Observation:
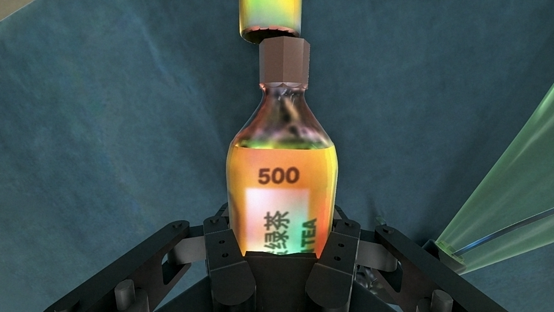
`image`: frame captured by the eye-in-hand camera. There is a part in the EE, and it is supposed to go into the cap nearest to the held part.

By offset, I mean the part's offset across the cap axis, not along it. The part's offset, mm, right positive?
7.8 mm
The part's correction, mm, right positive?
-7.8 mm
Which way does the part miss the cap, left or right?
right
